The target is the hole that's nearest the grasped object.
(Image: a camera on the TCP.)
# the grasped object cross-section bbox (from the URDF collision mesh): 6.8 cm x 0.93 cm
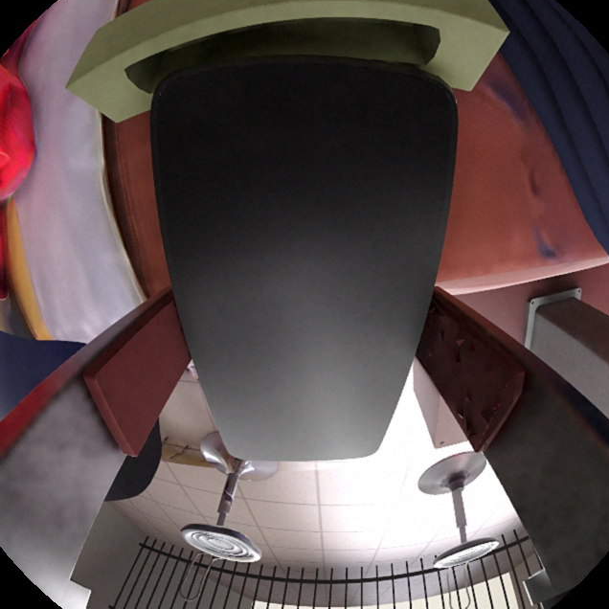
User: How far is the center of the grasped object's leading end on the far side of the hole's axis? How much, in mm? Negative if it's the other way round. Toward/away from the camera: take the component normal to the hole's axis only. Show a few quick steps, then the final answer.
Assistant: Leading end at (306, 57), hole at (270, 43)
Gap along the axis ≈ 3.6 mm
Pushed straight in, it lands at (306, 48)
Its miss has a component of 3.4 px away from the camera
Scale that way ≈ 3.16 px/mm
Offset = 3.4 / 3.16 = 1.1 mm
Final answer: 1.1
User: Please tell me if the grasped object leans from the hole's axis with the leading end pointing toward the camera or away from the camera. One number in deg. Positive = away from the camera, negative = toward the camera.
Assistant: -27
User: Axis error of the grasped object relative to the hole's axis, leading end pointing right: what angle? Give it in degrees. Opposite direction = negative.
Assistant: -2
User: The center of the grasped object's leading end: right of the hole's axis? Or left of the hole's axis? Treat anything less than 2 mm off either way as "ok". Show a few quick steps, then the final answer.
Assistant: Leading end at (306, 57), hole at (270, 43)
Gap along the axis ≈ 3.6 mm
Pushed straight in, it lands at (306, 48)
Its miss has a component of 36.2 px right
Scale that way ≈ 4.72 px/mm
Offset = 36.2 / 4.72 = 7.7 mm
Final answer: right
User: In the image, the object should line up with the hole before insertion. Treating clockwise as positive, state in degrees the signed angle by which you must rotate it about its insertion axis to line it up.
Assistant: -8°
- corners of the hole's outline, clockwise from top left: (119, 70), (445, 29), (430, 66), (146, 95)
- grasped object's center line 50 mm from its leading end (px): (304, 271)
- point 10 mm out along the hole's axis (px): (267, 72)
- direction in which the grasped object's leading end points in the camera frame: [0.01, -0.86, -0.51]
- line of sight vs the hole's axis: 38°
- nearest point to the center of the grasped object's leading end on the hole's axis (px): (269, 53)
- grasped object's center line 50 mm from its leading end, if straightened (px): (305, 297)
